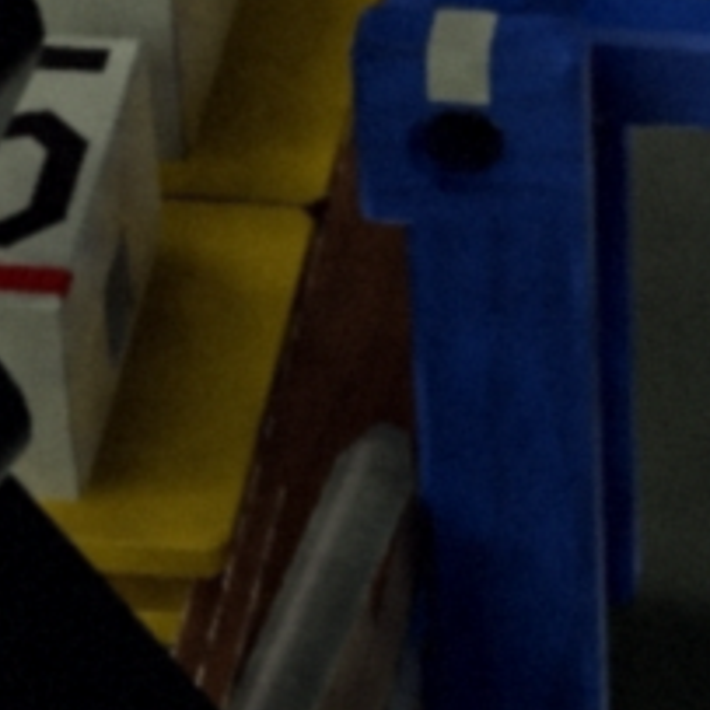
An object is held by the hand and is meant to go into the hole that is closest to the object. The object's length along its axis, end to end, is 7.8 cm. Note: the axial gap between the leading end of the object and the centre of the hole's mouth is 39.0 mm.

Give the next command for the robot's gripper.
Swing the object's back end 7° to the right and 11° toward the viewer, pivoting on its leading end. Move the object 3 mm away from the viewer. Then guide it straight in.
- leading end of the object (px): [391, 434]
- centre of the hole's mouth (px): [461, 150]
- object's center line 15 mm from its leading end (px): [326, 585]
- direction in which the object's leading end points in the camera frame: [0.29, -0.72, 0.63]
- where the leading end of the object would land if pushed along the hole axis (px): [471, 120]
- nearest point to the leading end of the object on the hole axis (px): [382, 464]
